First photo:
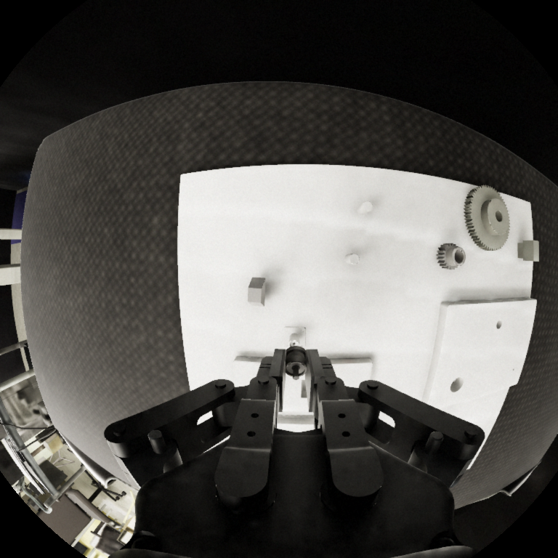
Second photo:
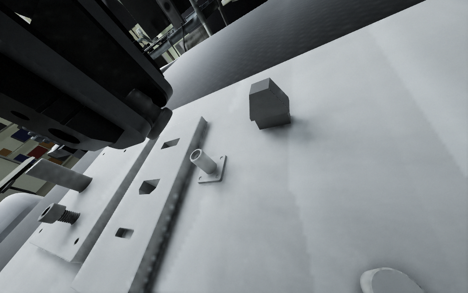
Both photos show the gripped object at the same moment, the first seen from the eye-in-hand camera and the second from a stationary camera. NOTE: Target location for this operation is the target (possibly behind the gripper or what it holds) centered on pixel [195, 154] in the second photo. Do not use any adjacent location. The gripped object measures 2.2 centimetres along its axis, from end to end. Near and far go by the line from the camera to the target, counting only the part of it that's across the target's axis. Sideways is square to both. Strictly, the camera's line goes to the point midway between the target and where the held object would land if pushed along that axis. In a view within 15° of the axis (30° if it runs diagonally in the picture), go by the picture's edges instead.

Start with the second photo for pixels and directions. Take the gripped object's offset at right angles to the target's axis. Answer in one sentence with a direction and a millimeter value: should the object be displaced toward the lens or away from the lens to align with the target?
It should be displaced 3.3 mm away from the lens.
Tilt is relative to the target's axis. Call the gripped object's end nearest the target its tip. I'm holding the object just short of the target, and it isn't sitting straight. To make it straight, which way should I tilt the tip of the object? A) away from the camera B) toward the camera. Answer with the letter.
A
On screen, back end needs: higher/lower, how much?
Higher, 11°
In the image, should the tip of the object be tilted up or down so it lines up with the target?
down
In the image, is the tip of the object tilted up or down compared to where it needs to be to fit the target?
up
